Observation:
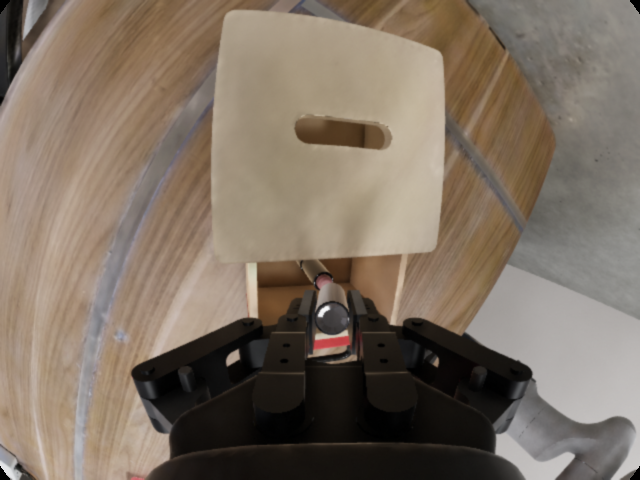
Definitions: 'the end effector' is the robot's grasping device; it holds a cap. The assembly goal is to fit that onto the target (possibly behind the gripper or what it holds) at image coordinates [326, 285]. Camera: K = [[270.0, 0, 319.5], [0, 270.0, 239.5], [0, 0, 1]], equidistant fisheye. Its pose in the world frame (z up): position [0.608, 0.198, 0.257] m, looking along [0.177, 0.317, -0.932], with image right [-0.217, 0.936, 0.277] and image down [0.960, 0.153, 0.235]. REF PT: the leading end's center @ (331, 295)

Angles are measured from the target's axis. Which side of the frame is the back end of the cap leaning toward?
Left
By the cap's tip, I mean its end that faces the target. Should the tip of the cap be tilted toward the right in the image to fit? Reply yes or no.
no
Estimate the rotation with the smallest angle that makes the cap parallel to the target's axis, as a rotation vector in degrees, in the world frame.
[-21, 10, 0]
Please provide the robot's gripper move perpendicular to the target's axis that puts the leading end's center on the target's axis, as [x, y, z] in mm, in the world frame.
[-2.8, -0.7, 0.0]
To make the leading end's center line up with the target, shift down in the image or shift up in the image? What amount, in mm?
Up, 3 mm
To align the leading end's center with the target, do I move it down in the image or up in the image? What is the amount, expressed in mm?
Up, 3 mm
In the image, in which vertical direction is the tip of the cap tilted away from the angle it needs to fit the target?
Down
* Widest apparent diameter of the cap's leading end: 26 px
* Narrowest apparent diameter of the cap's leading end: 25 px
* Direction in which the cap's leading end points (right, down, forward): [0.04, 0.00, 1.00]
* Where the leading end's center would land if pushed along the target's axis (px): (326, 288)
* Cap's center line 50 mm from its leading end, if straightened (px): (360, 333)
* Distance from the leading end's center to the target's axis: 3 mm
